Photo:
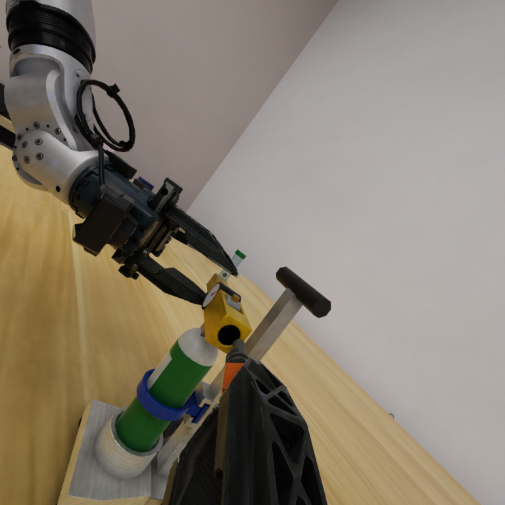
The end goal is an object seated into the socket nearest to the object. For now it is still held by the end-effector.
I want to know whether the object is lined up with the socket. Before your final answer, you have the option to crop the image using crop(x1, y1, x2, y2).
crop(180, 310, 280, 410)
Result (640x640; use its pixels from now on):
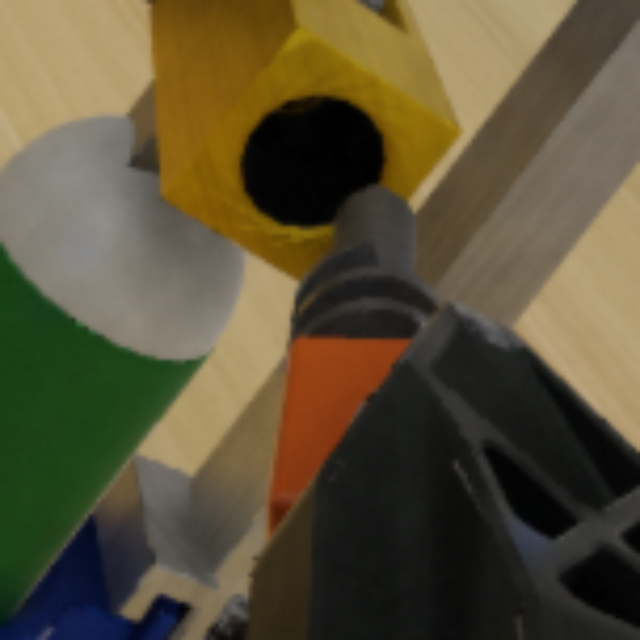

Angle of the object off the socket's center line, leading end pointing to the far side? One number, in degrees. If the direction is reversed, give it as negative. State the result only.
-1

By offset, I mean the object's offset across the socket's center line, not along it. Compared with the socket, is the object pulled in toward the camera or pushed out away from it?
Pushed out

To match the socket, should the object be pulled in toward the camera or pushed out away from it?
Pulled in
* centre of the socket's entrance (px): (315, 164)
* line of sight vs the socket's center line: 29°

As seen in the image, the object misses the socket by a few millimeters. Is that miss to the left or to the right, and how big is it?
To the right, 4.7 mm

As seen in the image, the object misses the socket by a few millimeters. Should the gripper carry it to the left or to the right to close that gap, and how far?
To the left, 4.7 mm
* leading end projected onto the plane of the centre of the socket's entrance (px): (371, 174)

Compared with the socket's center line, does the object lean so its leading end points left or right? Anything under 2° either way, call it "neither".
right

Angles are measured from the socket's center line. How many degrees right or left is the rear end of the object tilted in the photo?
11° left.
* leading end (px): (377, 196)
